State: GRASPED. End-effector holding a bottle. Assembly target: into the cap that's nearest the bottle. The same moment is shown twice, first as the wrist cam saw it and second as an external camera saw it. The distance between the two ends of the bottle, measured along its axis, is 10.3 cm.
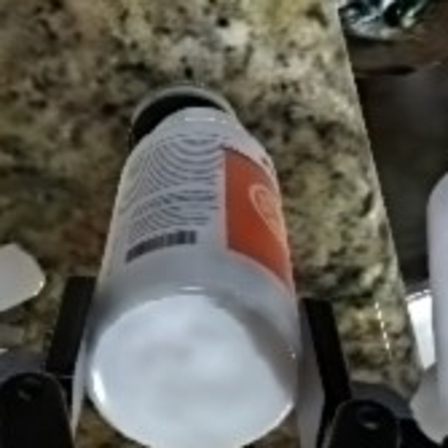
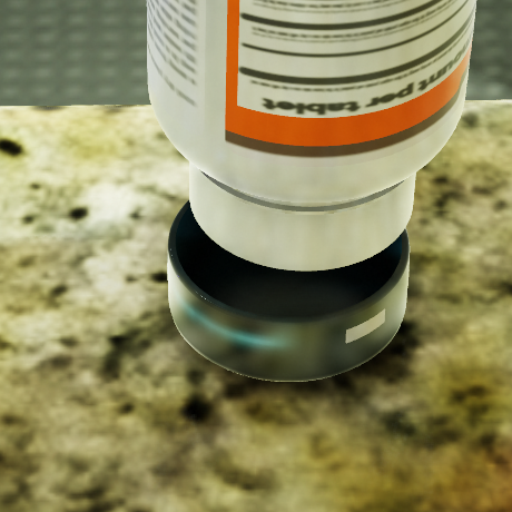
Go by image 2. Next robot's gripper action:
Move the bottle 1.9 mm left and 5.4 mm closer to the camera. Then guide it straight in.
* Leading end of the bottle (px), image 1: [200, 154]
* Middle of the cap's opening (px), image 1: [184, 146]
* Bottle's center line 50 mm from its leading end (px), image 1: [197, 238]
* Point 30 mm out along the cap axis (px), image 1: [182, 189]
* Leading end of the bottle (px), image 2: [301, 195]
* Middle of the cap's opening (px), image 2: [288, 240]
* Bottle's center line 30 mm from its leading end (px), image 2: [308, 49]
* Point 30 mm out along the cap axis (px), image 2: [292, 95]
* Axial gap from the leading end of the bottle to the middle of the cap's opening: 5.3 mm
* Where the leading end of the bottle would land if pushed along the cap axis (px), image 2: [300, 219]
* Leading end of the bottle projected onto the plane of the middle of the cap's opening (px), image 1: [200, 148]
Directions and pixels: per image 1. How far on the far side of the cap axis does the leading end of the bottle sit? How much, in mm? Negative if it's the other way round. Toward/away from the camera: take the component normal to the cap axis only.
0.4
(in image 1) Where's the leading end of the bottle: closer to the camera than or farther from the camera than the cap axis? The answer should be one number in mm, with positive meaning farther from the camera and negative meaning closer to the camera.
0.4
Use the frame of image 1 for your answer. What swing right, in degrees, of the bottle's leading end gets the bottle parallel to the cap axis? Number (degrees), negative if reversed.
-1
